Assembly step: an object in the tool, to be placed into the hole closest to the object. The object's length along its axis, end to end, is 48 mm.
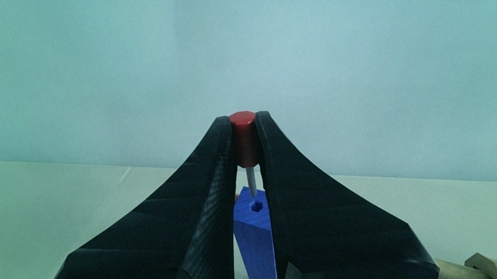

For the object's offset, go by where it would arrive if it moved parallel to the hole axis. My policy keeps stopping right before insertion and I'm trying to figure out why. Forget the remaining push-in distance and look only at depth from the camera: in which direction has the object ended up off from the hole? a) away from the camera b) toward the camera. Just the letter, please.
a
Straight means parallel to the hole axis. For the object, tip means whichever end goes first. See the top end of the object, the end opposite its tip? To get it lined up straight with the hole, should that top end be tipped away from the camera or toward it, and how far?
Toward the camera, 9 degrees.
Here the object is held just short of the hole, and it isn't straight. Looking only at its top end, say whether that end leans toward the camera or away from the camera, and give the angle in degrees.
Away from the camera, 9°
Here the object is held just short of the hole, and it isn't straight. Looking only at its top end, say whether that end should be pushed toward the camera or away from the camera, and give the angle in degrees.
Toward the camera, 9°
